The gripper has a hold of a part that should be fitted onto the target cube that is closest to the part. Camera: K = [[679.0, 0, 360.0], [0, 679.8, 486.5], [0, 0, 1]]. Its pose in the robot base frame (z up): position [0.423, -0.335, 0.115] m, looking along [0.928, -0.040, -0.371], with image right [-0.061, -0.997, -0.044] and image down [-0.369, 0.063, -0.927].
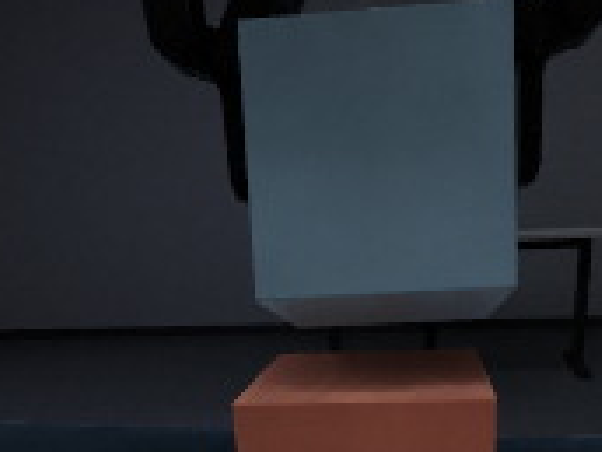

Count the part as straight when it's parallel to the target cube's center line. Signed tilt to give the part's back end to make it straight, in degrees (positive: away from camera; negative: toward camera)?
-14°
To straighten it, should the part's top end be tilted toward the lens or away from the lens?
Toward the lens, 14 degrees.
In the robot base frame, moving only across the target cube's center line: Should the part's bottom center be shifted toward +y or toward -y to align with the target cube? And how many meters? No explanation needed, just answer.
0.0073 m +y
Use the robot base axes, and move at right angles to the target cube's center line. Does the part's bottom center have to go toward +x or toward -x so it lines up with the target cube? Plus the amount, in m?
Unclear from this view: somewhere between 0.0260 m -x and 0.0060 m -x. I'd look again from closer, or from another side.
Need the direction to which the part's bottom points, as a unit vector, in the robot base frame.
[-0.25, 0.02, -0.97]
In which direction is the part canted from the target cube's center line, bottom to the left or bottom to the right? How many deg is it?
0 degrees
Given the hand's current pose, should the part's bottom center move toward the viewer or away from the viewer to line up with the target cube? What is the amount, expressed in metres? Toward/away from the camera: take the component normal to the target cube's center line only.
Hard to tell from this view: somewhere between 0.0220 m toward and 0.0010 m toward. A closer look or another angle would help.
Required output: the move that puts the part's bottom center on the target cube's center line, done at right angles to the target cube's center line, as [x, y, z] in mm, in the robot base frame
[-11.3, 7.3, 0.0]
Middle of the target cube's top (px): [370, 371]
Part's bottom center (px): [388, 311]
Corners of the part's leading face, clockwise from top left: [255, 302], [518, 288], [487, 318], [297, 328]
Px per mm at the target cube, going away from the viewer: 0.7
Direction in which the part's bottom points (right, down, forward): [0.04, 0.99, 0.13]
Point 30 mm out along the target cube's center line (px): [366, 269]
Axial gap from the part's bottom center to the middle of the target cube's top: 0.0162 m
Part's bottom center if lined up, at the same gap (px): [368, 317]
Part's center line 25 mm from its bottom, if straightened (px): [386, 226]
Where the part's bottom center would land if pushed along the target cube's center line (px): [390, 363]
